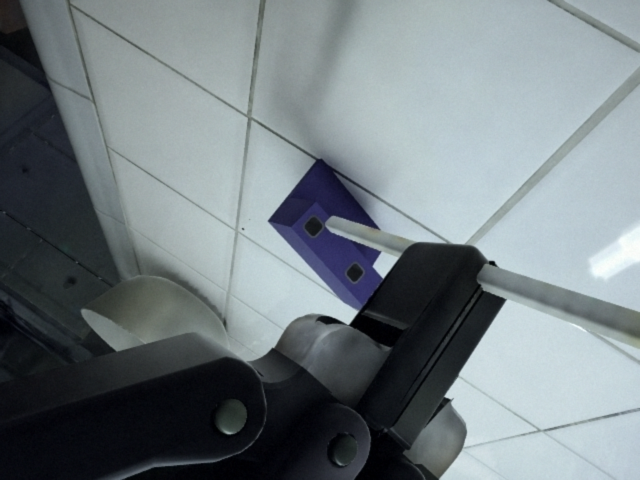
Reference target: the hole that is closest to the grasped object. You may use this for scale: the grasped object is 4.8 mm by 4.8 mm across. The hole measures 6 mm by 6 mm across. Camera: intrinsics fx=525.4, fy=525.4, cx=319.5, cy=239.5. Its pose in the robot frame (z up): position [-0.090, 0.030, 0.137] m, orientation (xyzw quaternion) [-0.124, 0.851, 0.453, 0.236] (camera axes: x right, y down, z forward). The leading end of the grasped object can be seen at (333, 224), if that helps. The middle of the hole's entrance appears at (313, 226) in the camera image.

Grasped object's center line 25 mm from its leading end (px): (359, 233)
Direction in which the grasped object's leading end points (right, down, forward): [-0.30, -0.14, 0.94]
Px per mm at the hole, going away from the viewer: 2.5
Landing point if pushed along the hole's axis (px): (314, 220)
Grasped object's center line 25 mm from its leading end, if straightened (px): (368, 231)
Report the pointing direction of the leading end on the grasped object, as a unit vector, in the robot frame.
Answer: [0.59, 0.70, -0.40]
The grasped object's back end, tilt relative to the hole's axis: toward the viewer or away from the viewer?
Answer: Toward
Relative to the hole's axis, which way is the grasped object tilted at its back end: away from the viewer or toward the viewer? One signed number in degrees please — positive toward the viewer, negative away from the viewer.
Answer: 6
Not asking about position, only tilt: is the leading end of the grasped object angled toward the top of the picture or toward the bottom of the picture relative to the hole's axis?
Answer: Up
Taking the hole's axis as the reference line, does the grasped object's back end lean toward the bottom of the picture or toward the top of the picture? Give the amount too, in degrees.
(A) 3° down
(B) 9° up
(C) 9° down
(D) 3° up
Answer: A
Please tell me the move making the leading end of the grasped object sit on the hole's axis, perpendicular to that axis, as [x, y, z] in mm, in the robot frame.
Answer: [-0.8, 1.5, 1.7]
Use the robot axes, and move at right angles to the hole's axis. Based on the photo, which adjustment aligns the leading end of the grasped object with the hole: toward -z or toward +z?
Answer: +z
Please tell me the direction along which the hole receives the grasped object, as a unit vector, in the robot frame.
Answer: [0.66, 0.69, -0.31]
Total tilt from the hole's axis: 7°
